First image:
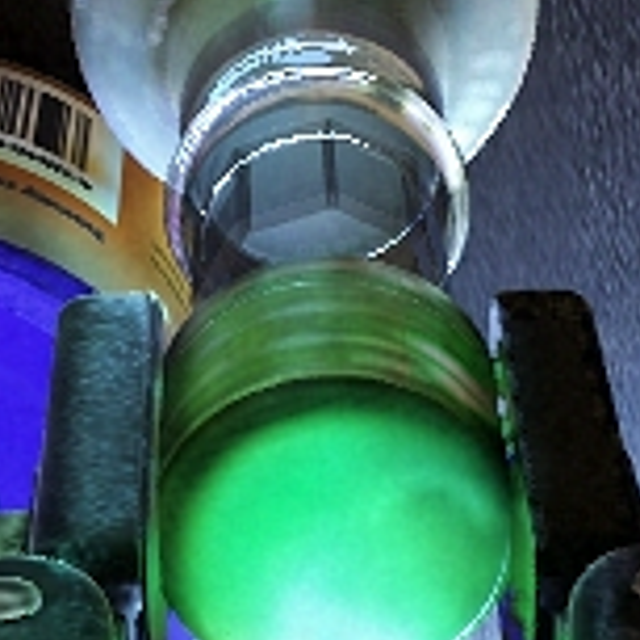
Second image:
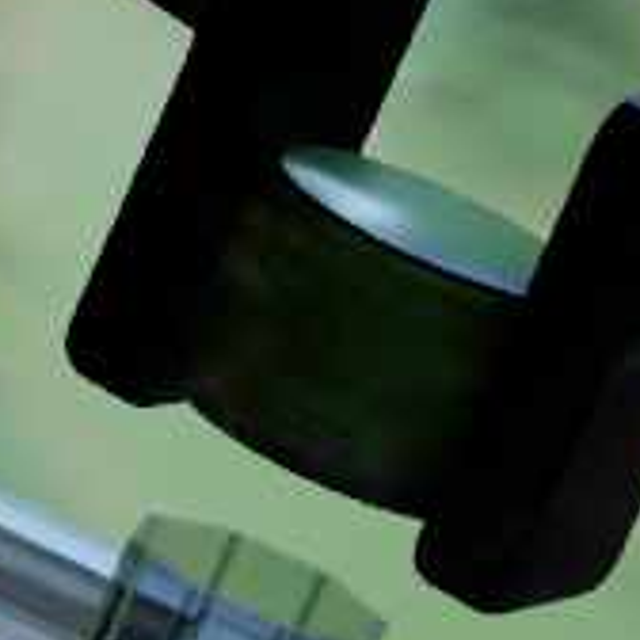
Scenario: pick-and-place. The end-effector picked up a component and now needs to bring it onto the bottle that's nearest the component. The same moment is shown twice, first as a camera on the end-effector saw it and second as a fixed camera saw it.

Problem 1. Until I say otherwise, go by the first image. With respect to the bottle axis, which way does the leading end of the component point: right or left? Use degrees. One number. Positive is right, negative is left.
+1
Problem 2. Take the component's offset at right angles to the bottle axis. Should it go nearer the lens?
Yes
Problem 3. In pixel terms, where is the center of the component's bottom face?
(327, 407)
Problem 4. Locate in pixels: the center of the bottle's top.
(323, 312)
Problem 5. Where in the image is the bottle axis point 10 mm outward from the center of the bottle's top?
(328, 376)
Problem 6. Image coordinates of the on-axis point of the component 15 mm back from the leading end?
(331, 518)
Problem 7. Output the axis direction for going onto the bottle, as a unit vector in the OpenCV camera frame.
[-0.01, -0.46, 0.89]
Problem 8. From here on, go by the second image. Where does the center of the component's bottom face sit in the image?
(333, 442)
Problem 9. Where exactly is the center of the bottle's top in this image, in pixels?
(260, 579)
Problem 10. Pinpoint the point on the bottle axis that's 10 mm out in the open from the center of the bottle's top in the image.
(314, 456)
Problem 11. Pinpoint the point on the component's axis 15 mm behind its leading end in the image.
(417, 256)
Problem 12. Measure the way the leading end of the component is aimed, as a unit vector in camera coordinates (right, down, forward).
[-0.39, 0.88, 0.27]
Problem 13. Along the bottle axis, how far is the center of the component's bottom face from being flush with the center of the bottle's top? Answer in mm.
11.1 mm
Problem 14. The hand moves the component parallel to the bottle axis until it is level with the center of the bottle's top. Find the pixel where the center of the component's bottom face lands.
(273, 578)
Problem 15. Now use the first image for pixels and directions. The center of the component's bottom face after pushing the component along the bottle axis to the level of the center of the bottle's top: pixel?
(322, 335)
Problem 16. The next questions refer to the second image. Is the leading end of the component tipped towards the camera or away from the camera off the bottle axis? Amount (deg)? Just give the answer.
0°
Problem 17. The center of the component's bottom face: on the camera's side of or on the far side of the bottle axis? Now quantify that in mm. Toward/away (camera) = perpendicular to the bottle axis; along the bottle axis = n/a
far side, 1.8 mm
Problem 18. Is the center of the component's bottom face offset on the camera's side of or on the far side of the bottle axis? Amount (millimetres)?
far side, 1.8 mm
